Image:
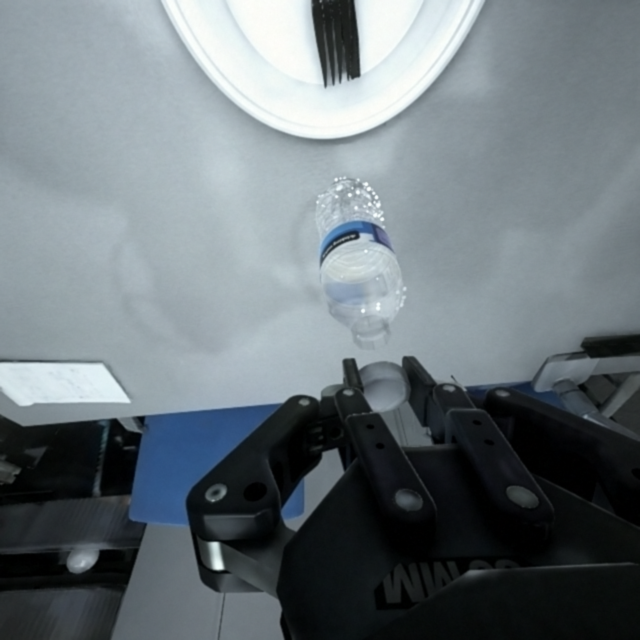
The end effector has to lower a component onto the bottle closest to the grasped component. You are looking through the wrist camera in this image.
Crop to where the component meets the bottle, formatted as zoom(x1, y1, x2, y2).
zoom(320, 300, 450, 430)
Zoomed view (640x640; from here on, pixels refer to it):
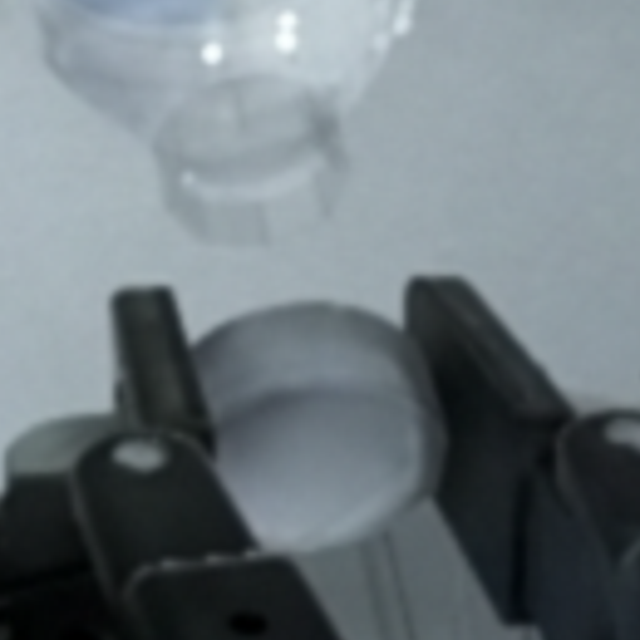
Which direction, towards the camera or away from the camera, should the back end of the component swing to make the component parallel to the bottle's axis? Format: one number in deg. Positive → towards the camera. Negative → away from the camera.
-6
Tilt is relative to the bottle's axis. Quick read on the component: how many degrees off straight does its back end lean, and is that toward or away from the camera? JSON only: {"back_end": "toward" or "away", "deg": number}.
{"back_end": "toward", "deg": 6}
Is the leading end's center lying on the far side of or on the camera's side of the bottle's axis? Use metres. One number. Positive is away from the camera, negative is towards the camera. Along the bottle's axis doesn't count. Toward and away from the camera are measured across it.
-0.0026
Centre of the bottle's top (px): (256, 191)
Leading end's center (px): (293, 386)
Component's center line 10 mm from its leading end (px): (309, 459)
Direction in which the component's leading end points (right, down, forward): [-0.02, -0.63, 0.78]
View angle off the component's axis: 51 degrees
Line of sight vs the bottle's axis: 50 degrees
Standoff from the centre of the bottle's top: 0.0313 m
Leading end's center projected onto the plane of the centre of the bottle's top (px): (251, 179)
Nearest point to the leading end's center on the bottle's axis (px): (298, 398)
